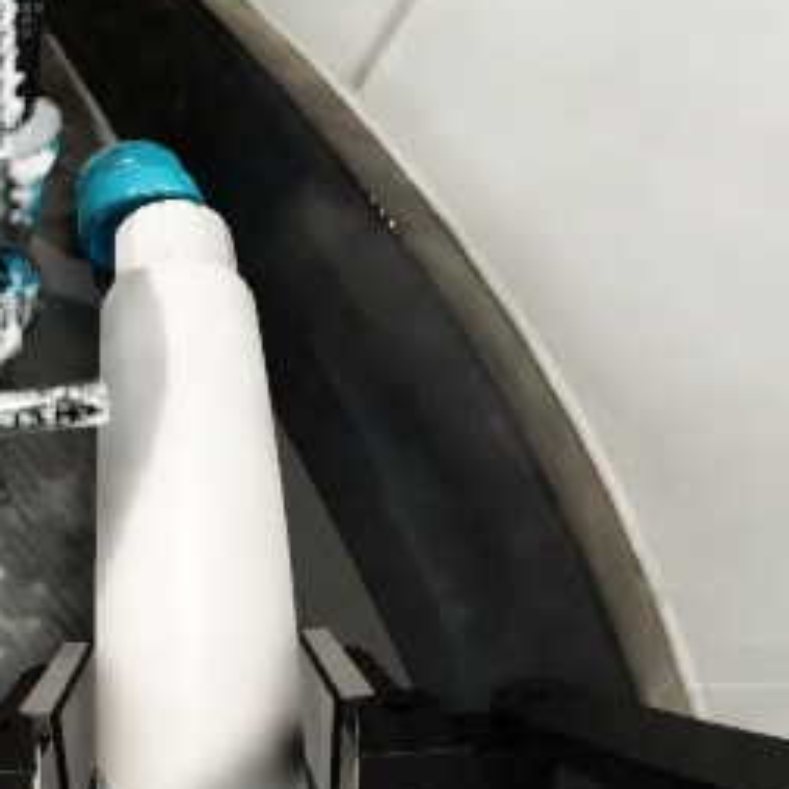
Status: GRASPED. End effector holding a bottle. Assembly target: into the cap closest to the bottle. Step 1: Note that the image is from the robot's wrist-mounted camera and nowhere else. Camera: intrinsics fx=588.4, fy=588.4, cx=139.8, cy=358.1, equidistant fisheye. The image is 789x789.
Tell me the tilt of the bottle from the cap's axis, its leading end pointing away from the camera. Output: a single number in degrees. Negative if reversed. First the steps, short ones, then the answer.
If it were straight, the bottle would be seen about 54° from end-on
It's seen about 46° from end-on
Its tail end leans 54 - 46 = 8° closer to the camera, so its leading end points farther from the camera
Answer: 8
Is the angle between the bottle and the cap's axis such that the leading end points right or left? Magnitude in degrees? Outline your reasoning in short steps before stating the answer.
Leading end at (173, 242)
50 mm back along its center line: (183, 394)
If it were straight, that would be at (226, 399)
The difference has a component of 39.5 px left
At about 4.12 px/mm, that's 39.5 / 4.12 = 9.6 mm
Its tail end leans asin(9.6 / 50) = 11° that way, so its leading end points right
Answer: 11° right
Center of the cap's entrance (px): (147, 236)
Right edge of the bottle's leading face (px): (230, 232)
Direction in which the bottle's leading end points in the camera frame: [-0.02, -0.84, 0.55]
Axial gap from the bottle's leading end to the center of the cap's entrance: 7.5 mm
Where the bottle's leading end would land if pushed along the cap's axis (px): (166, 223)
